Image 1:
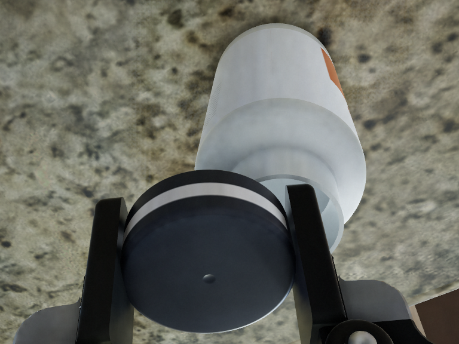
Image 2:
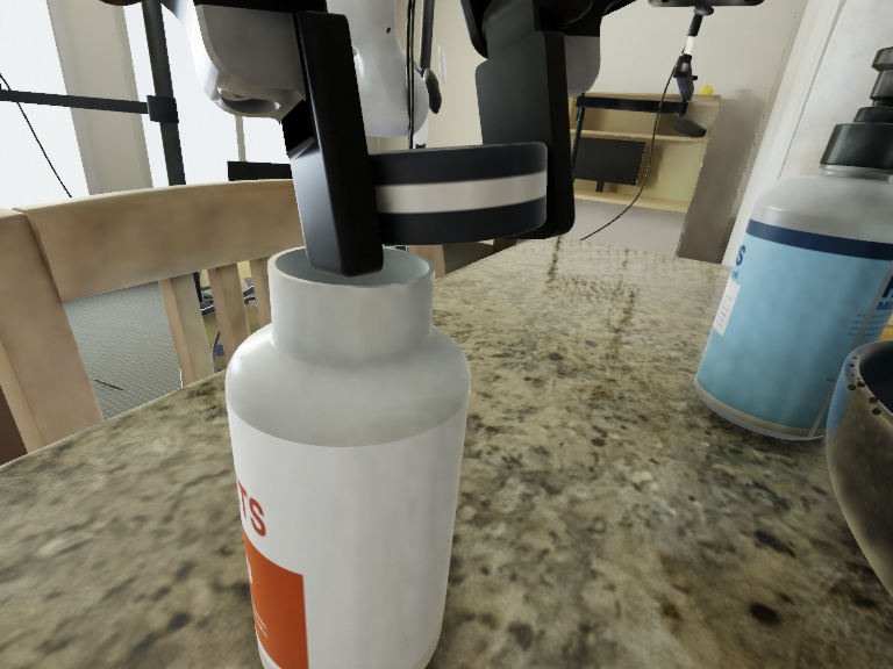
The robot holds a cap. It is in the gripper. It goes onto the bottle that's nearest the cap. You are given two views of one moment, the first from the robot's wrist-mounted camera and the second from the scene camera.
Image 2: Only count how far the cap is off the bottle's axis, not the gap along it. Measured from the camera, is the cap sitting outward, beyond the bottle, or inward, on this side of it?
Outward
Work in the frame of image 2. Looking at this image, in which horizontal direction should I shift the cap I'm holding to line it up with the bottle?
To the left.
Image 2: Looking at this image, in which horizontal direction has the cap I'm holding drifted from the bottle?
To the right.
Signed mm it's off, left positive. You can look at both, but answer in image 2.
-17.7 mm
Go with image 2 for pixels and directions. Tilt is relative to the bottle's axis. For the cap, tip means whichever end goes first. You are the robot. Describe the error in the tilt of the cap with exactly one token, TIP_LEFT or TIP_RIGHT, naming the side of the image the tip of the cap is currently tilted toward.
TIP_RIGHT
